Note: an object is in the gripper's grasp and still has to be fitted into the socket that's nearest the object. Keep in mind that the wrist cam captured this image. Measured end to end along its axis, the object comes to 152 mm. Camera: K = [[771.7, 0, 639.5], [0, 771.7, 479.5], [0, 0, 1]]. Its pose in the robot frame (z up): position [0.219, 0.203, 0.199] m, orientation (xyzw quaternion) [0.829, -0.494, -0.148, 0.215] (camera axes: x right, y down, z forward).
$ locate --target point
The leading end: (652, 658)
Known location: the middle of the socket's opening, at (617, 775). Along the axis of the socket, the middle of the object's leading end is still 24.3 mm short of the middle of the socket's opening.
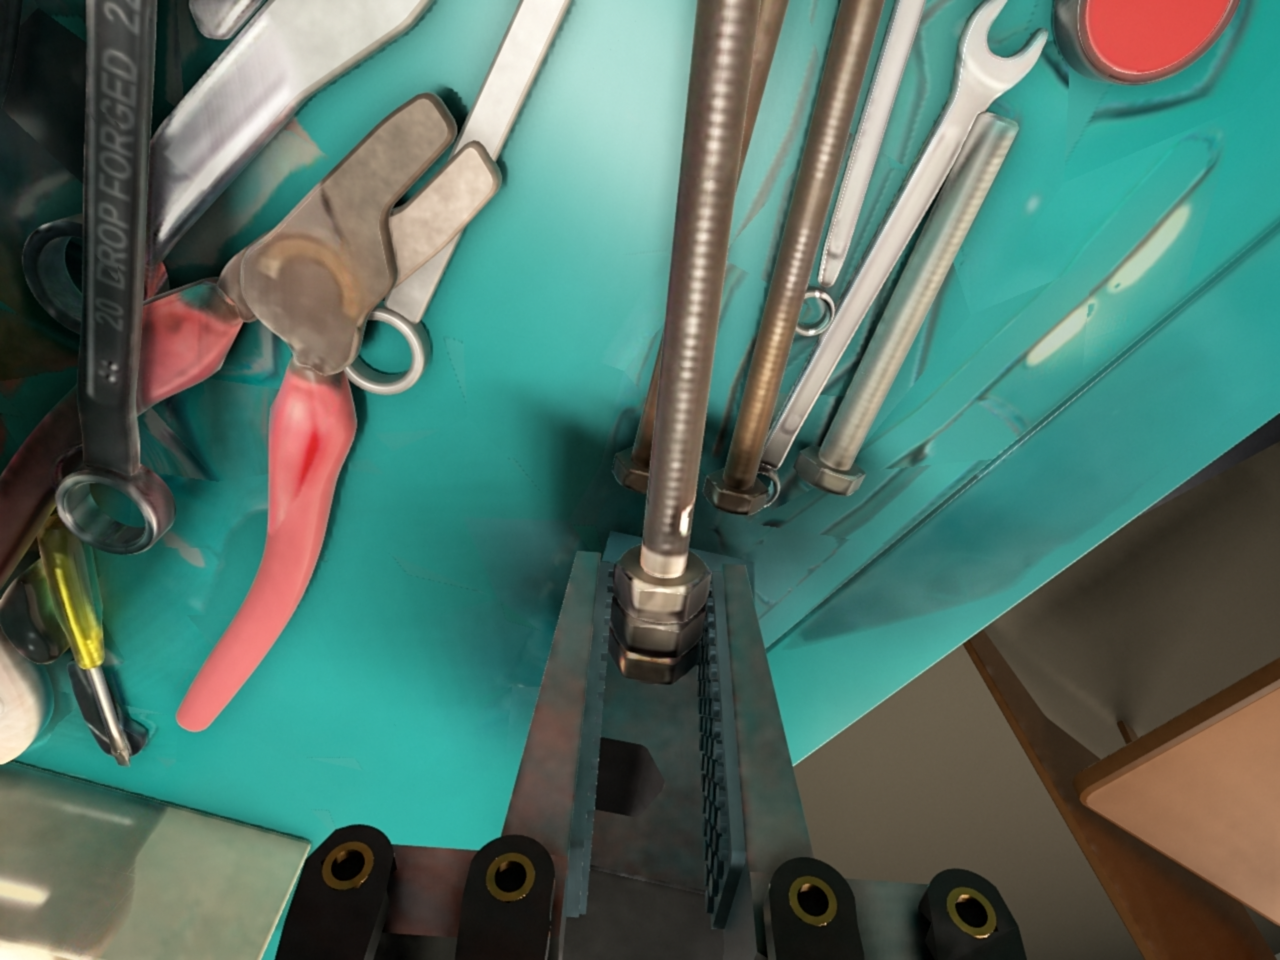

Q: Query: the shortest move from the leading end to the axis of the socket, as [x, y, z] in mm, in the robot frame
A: [-0.9, 2.7, 10.3]
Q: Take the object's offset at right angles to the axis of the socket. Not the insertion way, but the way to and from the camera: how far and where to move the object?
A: 11 mm closer to the camera
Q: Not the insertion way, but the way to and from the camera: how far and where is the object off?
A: 11 mm too far from the camera
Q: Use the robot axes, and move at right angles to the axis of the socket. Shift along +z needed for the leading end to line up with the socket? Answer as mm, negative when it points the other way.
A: 10
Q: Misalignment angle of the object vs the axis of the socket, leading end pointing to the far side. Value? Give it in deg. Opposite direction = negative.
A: -3
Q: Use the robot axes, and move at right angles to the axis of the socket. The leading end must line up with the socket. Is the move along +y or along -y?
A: +y
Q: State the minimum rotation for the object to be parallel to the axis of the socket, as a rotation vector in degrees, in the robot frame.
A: [1, -4, -5]
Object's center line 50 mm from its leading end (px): (678, 435)
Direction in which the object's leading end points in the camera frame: [-0.09, 0.89, 0.44]
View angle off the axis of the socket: 39°
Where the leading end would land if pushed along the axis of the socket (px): (632, 738)
